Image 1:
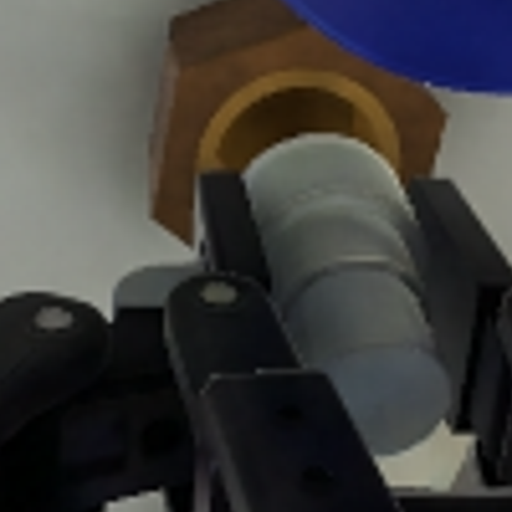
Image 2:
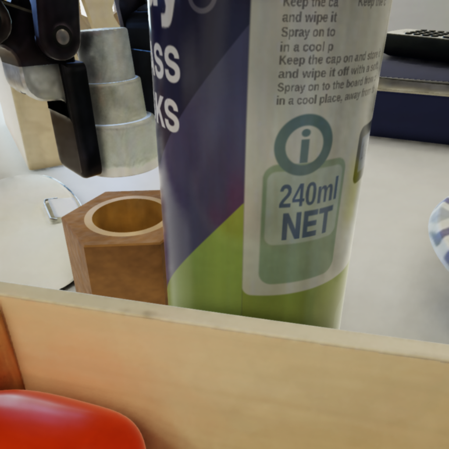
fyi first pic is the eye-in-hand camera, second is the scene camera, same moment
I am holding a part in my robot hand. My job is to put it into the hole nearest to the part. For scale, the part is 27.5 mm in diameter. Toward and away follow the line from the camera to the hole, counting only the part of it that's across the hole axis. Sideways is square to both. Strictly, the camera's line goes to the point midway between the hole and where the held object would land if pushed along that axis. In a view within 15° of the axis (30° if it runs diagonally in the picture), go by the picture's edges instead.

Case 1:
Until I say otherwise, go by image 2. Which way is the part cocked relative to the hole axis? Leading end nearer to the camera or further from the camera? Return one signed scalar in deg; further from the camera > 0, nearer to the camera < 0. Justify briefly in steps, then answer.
If it were straight, the part would be seen about 69° from end-on
It's seen about 72° from end-on
Its rear end leans 72 - 69 = 3° further from the camera, so its leading end points nearer to the camera
Answer: -3

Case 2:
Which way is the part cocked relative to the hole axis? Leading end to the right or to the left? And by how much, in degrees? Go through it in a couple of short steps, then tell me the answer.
Leading end at (125, 165)
30 mm back along its center line: (111, 82)
If it were straight, that would be at (115, 82)
The difference has a component of 3.8 px to the left
At about 2.98 px/mm, that's 3.8 / 2.98 = 1.3 mm
Its rear end leans asin(1.3 / 30) = 2° that way, so its leading end points to the right
Answer: right, 2 deg

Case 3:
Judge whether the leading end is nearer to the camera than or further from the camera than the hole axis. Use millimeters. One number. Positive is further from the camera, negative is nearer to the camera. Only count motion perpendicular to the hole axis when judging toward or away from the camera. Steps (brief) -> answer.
Image 2: leading end at (125, 165), hole at (129, 214)
Image 1: leading end at (314, 215), hole at (298, 169)
Let g be the gap along the axis, d the offset away from image 2's camera, and s the offset to the right in image 2
s ≈ 0.4 mm
In image 2 it looks 18.5 mm out along the axis: 0.89 g + 0.45 d = 18.5
In image 1 it looks -0.1 mm across the axis (right is positive): -0.78 d - 0.63 s = -0.1
Solving: g = 20.9 mm, d = -0.2 mm
Answer: -0.2
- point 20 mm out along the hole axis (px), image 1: (315, 216)
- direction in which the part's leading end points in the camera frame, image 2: [0.06, 0.89, 0.45]
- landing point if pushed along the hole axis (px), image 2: (130, 214)
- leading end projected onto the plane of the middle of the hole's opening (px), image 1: (297, 166)
